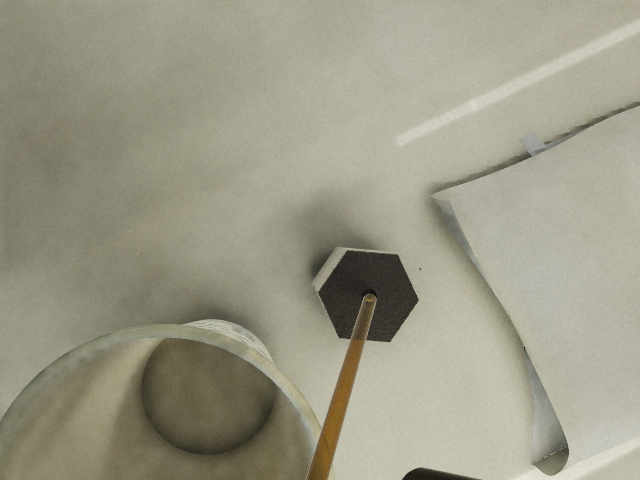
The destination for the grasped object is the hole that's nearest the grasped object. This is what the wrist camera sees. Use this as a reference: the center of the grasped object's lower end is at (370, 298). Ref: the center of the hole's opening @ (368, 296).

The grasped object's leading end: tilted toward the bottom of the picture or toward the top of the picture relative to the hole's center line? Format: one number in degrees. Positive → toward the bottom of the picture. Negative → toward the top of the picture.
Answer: -19

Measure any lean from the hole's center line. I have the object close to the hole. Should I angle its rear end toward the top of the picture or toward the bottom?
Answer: Top

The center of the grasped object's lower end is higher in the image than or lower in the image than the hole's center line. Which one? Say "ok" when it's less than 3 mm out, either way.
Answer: ok

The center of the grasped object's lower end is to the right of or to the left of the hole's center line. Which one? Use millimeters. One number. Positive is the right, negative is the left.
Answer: 0

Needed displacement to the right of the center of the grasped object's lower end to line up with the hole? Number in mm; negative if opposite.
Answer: 0
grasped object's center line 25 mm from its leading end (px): (360, 330)
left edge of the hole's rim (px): (360, 296)
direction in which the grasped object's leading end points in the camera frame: [0.20, -0.33, 0.92]

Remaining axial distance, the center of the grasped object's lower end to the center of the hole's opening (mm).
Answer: Hard to tell from nearly end-on: roughly 0 to 15 mm. A side view would help.
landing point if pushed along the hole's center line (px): (368, 297)
